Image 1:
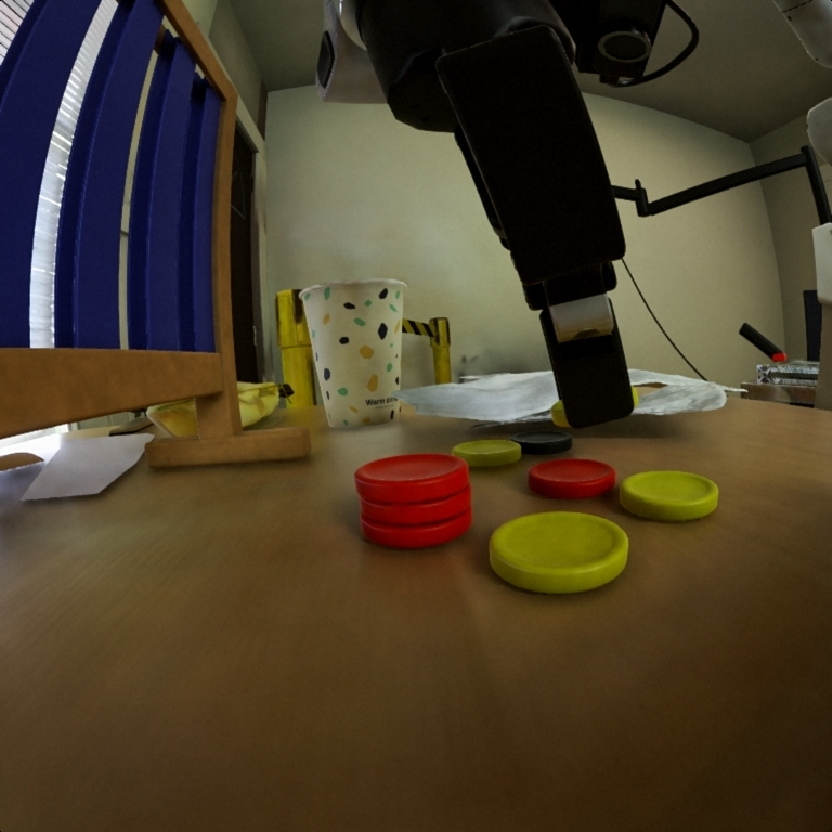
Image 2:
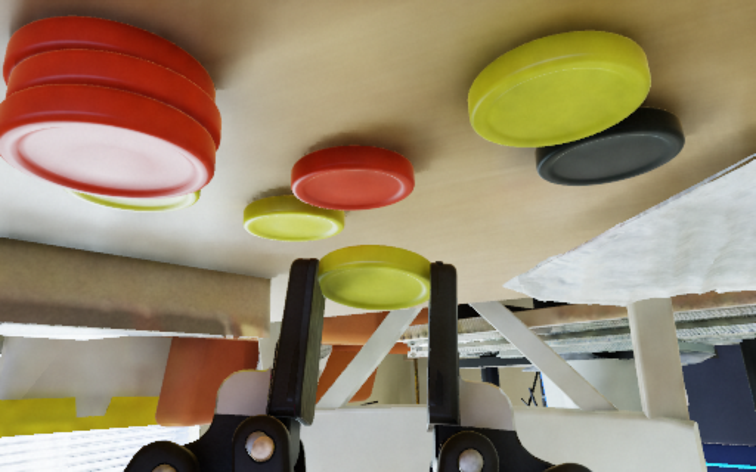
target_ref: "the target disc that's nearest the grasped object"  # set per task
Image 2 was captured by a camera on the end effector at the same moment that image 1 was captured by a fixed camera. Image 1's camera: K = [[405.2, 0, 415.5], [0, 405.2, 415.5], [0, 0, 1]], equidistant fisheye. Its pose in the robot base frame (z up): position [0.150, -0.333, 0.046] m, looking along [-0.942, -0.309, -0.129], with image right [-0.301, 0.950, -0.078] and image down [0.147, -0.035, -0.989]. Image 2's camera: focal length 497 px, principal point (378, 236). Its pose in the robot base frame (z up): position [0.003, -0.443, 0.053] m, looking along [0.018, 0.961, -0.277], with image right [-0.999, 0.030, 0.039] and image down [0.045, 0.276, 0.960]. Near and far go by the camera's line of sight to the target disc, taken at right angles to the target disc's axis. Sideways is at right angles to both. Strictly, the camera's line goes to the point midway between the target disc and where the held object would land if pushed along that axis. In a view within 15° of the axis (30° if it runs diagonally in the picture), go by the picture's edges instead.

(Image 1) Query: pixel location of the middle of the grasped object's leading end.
(596, 412)
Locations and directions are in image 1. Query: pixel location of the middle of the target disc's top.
(571, 469)
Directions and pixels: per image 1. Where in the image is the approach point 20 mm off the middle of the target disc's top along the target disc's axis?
(571, 412)
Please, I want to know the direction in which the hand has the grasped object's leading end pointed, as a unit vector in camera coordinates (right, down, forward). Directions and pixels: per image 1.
[0.30, 0.94, 0.13]
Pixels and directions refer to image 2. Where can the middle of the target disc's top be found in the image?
(353, 191)
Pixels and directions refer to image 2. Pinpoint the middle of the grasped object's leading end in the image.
(376, 270)
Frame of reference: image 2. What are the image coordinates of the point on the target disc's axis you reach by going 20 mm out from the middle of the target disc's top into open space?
(355, 267)
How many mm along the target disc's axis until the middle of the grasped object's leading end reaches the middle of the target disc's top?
19.0 mm
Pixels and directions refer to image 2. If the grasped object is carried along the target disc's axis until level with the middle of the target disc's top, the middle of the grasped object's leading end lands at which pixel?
(373, 203)
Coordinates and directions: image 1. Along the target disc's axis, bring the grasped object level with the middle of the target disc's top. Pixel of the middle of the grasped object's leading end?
(596, 464)
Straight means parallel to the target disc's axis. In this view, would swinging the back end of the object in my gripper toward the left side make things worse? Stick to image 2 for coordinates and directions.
Yes
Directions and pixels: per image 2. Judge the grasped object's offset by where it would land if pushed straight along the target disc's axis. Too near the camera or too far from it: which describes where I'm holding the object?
Too far from it.
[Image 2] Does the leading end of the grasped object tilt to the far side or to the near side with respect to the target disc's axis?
Far side
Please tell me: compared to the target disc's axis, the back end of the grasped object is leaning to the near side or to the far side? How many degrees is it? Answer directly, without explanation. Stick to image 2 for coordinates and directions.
Near side, 12 deg
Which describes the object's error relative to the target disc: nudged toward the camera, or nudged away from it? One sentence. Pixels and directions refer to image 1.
It's nudged away from the camera.
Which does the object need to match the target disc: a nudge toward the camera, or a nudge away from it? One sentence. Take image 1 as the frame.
It needs a nudge toward the camera.
